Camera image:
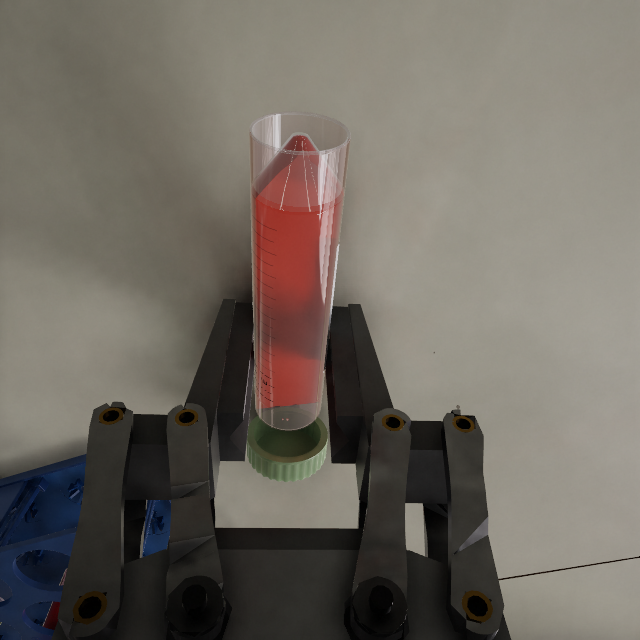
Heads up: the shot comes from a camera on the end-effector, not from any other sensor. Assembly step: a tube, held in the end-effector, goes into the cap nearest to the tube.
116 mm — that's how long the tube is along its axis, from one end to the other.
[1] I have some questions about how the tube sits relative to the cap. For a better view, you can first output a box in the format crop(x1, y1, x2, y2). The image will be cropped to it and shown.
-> crop(80, 130, 460, 510)
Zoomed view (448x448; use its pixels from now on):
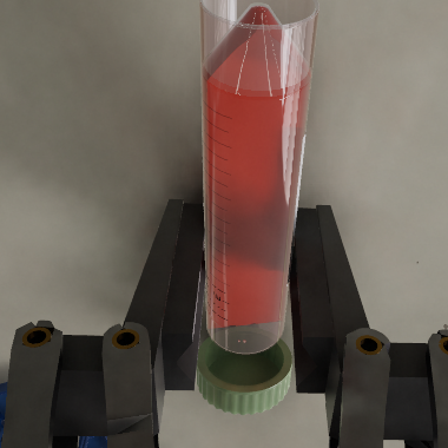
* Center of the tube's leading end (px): x=245, y=323
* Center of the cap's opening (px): x=244, y=357
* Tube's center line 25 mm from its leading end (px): x=247, y=275
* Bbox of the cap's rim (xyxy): [205, 331, 283, 385]
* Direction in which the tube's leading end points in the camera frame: [-0.07, 0.73, 0.67]
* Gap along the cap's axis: 12.3 mm
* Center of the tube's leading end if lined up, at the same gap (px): x=245, y=330
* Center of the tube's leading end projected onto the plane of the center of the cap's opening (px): x=244, y=349

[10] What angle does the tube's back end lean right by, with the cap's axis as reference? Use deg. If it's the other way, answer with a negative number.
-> 0

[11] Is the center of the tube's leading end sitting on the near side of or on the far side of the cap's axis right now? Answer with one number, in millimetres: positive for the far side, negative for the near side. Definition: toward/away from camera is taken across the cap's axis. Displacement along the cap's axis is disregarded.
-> 4.0

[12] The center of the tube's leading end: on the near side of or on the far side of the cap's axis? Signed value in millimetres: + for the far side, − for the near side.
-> 4.0

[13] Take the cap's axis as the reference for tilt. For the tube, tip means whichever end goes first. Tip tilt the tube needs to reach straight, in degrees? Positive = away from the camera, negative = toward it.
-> -13°

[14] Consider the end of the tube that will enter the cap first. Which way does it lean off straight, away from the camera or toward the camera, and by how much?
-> Away from the camera, 13°

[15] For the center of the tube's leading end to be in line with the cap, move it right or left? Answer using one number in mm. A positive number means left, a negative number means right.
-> -0.3
